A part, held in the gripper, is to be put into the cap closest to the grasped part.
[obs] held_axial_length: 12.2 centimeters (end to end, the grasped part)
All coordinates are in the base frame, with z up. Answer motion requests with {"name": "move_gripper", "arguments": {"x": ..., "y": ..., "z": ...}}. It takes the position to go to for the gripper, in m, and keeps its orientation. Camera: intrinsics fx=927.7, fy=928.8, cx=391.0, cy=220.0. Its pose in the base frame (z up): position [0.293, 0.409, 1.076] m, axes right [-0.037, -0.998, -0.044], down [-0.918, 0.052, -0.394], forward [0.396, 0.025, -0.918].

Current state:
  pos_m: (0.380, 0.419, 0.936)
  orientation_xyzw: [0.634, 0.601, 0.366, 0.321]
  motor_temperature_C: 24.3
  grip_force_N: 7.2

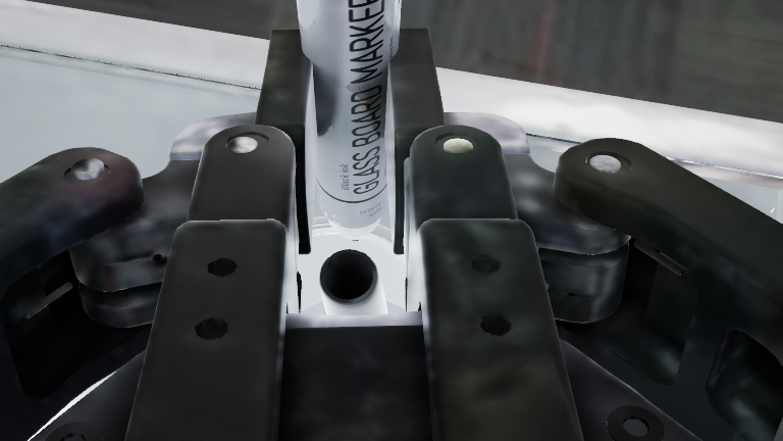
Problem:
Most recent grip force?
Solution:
7.2 N
